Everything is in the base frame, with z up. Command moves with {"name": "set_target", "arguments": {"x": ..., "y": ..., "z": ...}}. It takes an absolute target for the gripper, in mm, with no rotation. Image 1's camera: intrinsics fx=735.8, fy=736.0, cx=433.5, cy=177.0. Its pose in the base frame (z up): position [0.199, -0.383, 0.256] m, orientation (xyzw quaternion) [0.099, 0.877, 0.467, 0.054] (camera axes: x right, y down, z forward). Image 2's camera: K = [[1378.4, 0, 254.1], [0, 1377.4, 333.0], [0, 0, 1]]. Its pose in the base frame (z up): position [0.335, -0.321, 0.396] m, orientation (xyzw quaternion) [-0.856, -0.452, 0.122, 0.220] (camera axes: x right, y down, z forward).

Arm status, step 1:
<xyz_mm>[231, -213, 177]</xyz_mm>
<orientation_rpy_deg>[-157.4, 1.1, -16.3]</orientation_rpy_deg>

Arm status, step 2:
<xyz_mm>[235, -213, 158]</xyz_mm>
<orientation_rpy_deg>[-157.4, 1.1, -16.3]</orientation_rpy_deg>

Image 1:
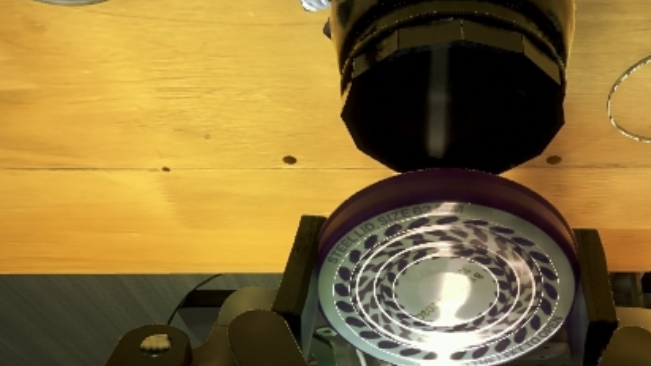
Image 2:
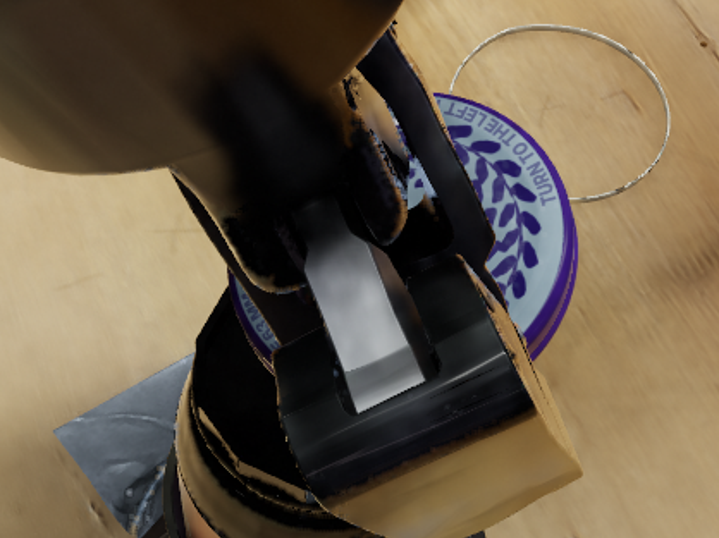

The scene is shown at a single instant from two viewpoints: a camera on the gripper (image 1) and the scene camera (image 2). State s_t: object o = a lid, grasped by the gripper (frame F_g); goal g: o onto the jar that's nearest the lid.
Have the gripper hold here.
{"name": "set_target", "arguments": {"x": 235, "y": -213, "z": 158}}
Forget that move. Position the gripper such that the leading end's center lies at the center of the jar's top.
{"name": "set_target", "arguments": {"x": 230, "y": -224, "z": 120}}
